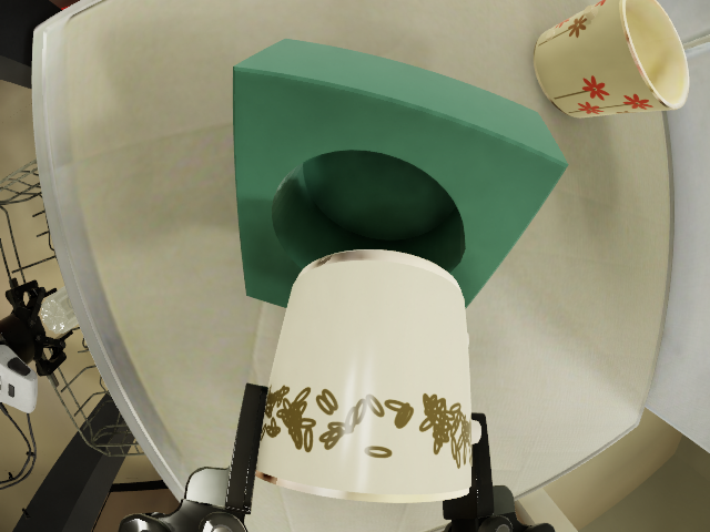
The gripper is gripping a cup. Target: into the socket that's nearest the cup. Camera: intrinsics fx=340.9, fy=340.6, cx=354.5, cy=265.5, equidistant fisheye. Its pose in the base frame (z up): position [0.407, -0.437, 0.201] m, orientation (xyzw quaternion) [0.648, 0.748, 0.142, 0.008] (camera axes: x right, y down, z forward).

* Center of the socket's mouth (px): (365, 237)
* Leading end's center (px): (378, 290)
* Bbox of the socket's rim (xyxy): [271, 149, 465, 297]
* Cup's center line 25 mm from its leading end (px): (373, 357)
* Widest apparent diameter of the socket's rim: 198 px
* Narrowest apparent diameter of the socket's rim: 143 px
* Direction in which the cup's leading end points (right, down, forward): [0.10, -0.86, 0.51]
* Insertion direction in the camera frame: [0.21, -0.73, 0.65]
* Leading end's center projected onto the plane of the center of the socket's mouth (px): (381, 278)
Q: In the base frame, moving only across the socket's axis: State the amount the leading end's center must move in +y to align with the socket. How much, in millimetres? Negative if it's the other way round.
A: -10.6
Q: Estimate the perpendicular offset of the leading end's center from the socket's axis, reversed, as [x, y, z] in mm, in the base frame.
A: [-15.3, -10.6, 9.1]
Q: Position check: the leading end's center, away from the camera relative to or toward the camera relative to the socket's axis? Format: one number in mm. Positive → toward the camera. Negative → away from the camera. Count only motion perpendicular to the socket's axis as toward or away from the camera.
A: -18.8
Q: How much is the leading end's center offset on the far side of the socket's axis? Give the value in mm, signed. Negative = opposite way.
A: +18.8
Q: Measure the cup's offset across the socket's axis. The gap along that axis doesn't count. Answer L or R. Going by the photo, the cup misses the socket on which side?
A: R
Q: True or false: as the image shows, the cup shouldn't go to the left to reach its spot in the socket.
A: False
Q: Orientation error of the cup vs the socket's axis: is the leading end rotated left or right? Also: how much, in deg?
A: 7 degrees left
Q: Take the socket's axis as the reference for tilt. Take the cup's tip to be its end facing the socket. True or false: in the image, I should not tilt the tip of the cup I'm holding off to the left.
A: True
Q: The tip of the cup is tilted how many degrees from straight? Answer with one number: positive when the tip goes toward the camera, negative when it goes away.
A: +10°
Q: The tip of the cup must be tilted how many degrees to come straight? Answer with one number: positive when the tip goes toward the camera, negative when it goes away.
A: -10°
